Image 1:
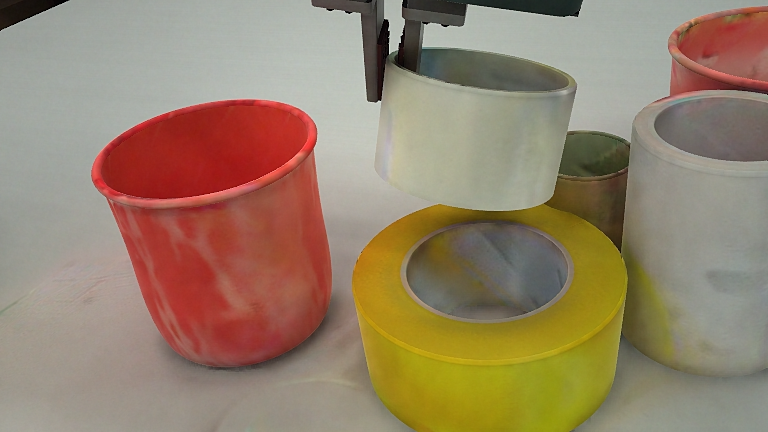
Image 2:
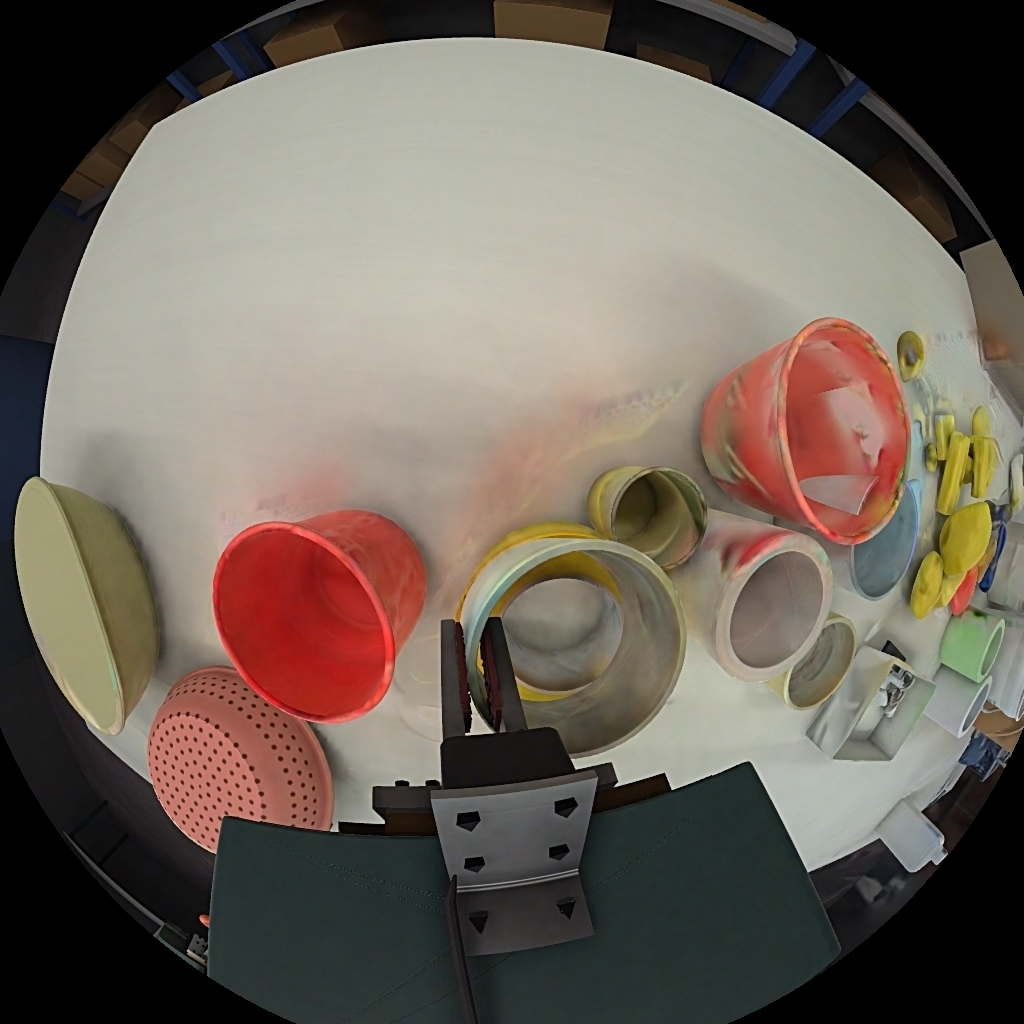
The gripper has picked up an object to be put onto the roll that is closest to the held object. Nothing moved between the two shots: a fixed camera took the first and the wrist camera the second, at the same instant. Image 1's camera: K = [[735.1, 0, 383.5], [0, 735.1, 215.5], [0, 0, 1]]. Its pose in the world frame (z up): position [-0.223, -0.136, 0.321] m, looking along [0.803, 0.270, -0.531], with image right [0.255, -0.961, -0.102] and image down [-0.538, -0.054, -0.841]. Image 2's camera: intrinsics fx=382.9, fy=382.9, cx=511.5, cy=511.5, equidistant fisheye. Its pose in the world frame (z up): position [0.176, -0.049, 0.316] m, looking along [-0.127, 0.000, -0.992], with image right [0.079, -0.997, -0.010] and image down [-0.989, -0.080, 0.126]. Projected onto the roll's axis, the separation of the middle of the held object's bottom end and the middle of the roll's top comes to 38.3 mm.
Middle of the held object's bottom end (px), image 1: (463, 174)
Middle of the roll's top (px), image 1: (485, 266)
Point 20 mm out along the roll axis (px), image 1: (484, 233)
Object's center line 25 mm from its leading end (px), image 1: (471, 126)
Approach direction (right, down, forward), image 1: [0.10, 0.84, 0.53]
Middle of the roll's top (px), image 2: (562, 639)
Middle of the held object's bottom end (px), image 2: (550, 627)
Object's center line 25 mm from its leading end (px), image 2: (565, 639)
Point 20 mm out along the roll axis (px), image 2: (566, 654)
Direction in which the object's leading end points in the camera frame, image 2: [-0.17, 0.06, 0.98]
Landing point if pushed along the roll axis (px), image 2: (544, 600)
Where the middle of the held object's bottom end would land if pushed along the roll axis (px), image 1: (466, 237)
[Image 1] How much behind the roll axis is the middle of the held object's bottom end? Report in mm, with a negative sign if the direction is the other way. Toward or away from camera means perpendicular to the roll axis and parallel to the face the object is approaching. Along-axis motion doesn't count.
26.9
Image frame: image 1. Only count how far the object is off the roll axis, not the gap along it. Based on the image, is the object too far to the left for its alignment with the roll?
Yes
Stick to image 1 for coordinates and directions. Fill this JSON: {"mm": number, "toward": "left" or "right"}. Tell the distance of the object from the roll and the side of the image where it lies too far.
{"mm": 9.0, "toward": "left"}
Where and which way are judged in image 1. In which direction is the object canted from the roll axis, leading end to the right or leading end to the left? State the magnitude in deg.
11° left
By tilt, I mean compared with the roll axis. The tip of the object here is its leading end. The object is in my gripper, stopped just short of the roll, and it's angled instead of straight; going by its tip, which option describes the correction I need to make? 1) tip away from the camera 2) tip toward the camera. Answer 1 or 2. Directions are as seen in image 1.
1
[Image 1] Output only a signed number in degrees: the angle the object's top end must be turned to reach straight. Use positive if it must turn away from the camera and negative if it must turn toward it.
-10
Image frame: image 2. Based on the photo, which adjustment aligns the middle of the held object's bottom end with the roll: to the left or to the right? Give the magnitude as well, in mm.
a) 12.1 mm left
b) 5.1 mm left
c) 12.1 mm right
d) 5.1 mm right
d
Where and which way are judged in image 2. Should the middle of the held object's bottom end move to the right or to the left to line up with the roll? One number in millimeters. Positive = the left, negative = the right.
-5.1
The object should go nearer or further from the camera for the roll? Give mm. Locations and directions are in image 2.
Further, 27.9 mm.
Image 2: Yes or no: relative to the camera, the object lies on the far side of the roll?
No
